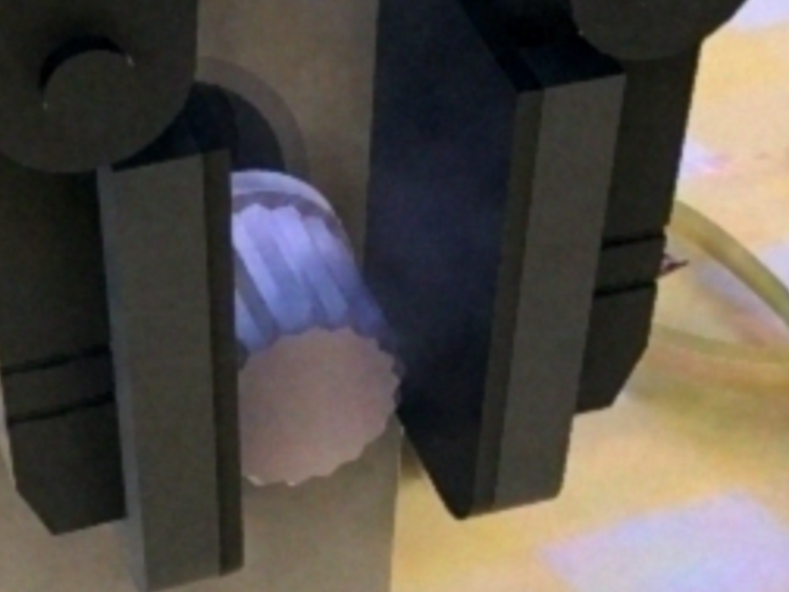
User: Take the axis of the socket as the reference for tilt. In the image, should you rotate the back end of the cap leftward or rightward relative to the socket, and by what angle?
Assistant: Rightward, 3°

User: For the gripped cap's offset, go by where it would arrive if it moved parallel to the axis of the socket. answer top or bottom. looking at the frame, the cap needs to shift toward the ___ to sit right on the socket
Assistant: top

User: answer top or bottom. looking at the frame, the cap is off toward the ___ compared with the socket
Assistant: bottom

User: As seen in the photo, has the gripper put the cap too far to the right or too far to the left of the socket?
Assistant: It has put it too far to the right.

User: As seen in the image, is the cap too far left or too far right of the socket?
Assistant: Too far right

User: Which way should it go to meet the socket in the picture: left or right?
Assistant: Left

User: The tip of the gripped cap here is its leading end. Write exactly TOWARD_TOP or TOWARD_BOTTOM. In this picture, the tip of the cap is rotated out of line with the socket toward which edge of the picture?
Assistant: TOWARD_TOP

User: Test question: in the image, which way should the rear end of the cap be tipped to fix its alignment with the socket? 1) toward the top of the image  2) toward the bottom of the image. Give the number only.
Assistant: 1

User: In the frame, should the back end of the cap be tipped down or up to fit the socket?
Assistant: up
